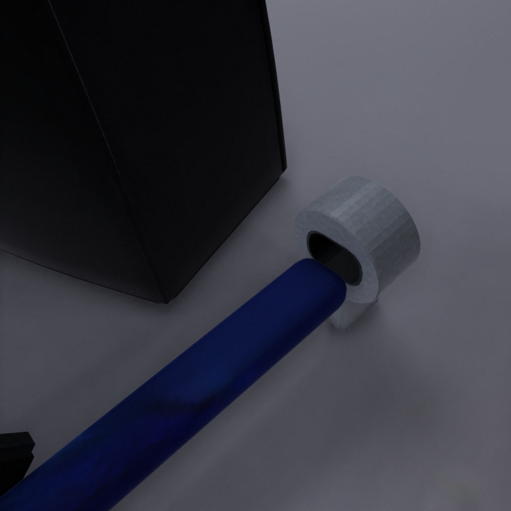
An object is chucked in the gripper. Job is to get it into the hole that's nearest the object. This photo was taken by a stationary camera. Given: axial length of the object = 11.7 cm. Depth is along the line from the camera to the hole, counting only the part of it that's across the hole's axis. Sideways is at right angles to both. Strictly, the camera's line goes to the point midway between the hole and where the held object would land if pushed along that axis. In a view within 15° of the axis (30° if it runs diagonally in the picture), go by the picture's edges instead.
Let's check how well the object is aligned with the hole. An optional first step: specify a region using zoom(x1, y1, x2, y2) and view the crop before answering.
zoom(100, 240, 360, 500)
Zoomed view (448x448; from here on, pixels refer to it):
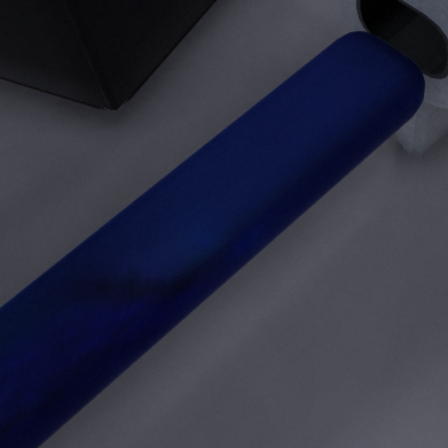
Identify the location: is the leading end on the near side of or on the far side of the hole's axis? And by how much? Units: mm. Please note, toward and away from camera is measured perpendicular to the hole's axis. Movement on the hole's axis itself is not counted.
Far side, 5.6 mm
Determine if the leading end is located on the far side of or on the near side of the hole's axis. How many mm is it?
Far side, 5.6 mm
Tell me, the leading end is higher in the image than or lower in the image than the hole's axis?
Lower
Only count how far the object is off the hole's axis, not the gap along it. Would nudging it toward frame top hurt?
No
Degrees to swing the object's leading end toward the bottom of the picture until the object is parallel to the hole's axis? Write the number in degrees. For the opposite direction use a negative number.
-1
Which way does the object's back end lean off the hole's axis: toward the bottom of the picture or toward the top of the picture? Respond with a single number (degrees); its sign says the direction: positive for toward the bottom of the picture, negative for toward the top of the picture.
-1
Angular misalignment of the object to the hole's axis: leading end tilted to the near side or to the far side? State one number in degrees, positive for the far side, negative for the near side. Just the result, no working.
1
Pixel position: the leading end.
[397, 59]
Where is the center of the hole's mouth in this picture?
[402, 31]
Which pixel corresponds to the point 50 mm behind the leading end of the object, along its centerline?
[173, 247]
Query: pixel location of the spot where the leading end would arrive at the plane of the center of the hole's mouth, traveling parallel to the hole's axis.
[402, 54]
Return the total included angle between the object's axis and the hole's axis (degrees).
1 deg
